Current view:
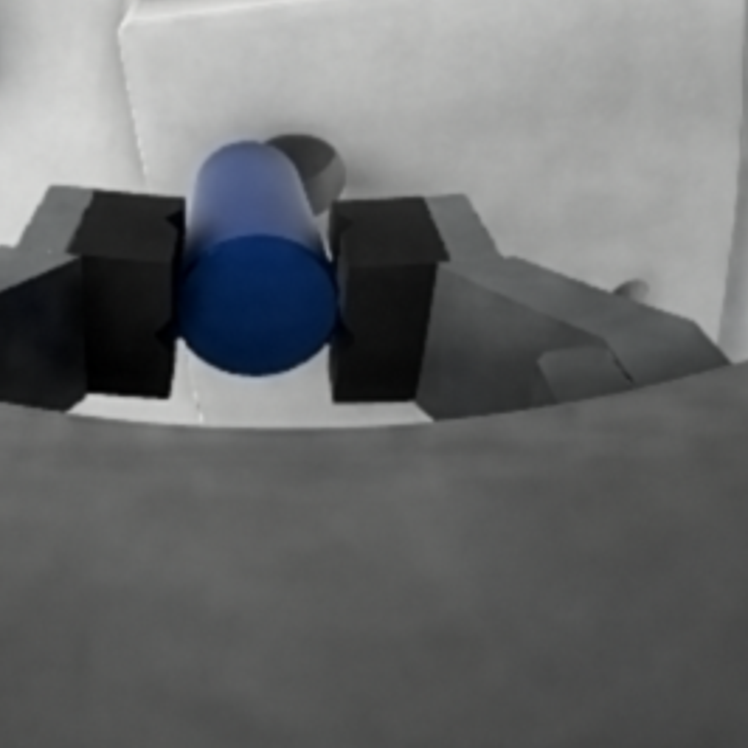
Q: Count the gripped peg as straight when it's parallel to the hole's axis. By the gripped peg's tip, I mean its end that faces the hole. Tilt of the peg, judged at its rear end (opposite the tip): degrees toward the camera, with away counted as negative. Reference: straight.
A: 15.5°

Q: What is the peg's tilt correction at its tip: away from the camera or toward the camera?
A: The tip needs 15.5° toward the camera.

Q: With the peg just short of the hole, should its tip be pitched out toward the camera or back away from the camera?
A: Out toward the camera

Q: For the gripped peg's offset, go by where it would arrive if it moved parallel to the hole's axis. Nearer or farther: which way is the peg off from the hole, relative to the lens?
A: Nearer

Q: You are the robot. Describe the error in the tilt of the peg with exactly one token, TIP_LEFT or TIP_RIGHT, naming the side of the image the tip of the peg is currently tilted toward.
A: TIP_LEFT

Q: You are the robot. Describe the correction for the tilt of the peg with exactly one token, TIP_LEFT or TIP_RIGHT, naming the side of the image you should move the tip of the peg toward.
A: TIP_RIGHT

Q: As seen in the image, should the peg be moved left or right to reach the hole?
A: Right

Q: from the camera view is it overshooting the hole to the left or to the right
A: to the left
